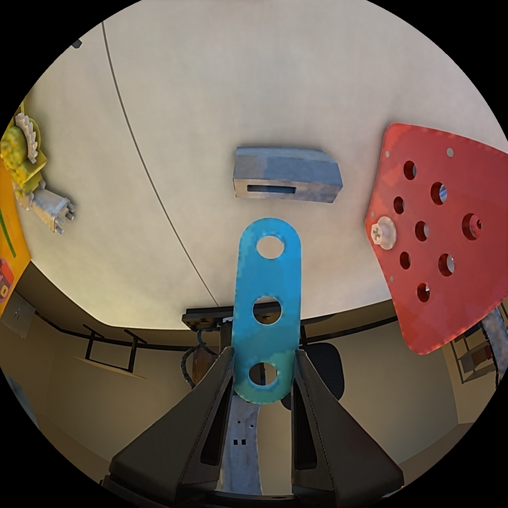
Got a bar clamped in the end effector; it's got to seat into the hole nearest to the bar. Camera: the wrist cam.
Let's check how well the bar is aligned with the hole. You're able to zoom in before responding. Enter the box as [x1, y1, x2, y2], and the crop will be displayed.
[160, 120, 440, 400]
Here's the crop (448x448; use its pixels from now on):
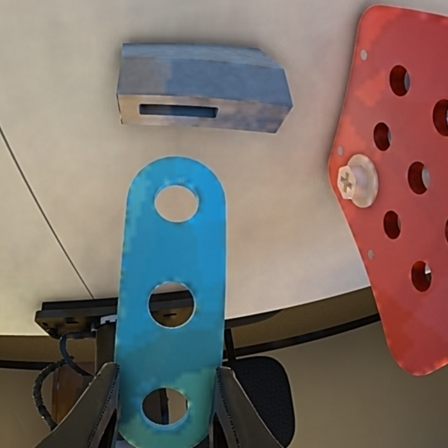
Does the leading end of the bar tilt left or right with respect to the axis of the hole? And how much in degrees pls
0.9 deg right
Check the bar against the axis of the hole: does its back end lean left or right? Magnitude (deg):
0.9 deg left
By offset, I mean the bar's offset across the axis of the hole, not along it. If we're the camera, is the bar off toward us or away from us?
toward us
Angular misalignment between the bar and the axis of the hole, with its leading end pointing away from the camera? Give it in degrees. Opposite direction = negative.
+0.7
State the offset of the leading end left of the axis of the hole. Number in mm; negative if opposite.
+0.1
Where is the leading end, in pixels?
(177, 159)
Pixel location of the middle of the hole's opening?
(178, 110)
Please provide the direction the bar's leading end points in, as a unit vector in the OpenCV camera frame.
[0.06, -0.95, 0.30]
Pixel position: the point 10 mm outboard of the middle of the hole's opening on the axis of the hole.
(178, 130)
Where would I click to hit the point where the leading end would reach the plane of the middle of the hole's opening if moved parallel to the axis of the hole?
(178, 103)
